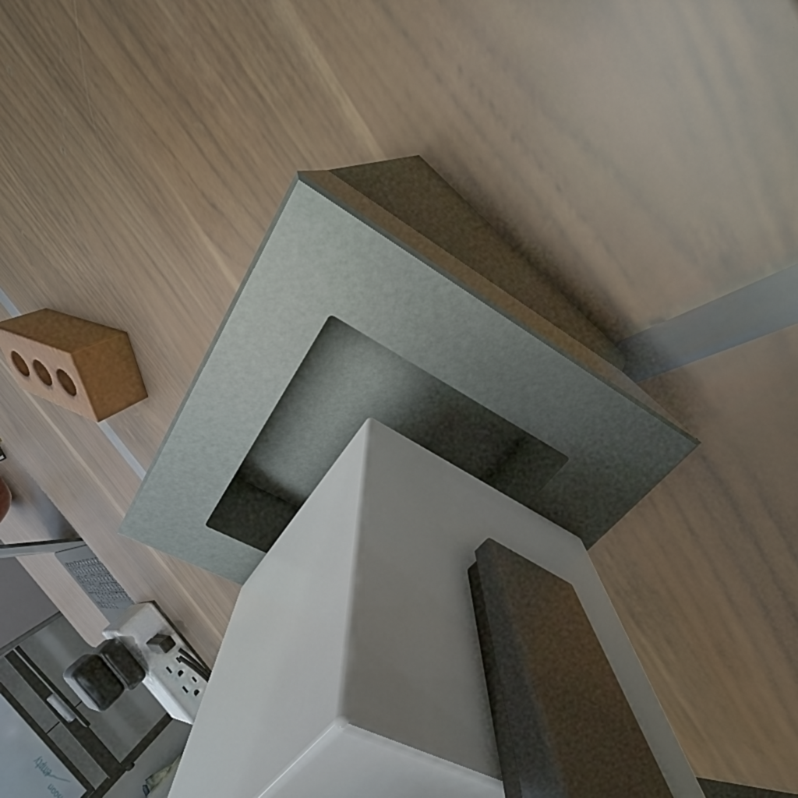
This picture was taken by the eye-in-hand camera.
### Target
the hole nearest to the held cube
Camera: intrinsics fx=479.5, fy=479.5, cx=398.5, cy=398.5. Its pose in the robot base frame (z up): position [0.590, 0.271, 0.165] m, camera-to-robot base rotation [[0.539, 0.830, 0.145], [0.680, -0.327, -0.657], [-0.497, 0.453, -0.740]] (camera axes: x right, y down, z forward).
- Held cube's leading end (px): (406, 563)
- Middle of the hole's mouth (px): (381, 492)
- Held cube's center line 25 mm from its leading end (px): (408, 649)
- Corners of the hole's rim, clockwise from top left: (330, 313), (570, 458), (418, 620), (204, 525)
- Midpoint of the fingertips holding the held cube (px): (403, 683)
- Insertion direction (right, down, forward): [-0.01, -0.43, 0.90]
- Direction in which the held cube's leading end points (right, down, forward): [-0.01, -0.46, 0.89]
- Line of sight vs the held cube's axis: 46.1°
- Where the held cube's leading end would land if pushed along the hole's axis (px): (406, 559)

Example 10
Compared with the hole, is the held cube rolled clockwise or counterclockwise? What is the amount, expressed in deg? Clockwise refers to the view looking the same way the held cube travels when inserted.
1.5° clockwise

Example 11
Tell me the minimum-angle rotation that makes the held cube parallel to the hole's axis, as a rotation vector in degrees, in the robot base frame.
[-1, -1, 1]

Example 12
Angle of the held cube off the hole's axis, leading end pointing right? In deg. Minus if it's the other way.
0.1

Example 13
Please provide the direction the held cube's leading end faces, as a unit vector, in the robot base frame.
[-0.25, -0.44, -0.86]

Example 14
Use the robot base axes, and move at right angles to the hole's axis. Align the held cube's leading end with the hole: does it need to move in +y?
Yes

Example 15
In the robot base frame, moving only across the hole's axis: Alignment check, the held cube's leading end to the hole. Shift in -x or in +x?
-x

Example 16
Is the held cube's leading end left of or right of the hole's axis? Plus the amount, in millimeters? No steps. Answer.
6.3 mm right

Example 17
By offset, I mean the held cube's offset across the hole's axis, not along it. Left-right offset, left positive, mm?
-6.3 mm

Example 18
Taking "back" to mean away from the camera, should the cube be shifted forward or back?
forward

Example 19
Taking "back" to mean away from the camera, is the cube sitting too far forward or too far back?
too far back

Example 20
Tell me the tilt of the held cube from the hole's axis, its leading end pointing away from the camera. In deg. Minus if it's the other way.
-1.4
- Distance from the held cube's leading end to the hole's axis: 23.0 mm
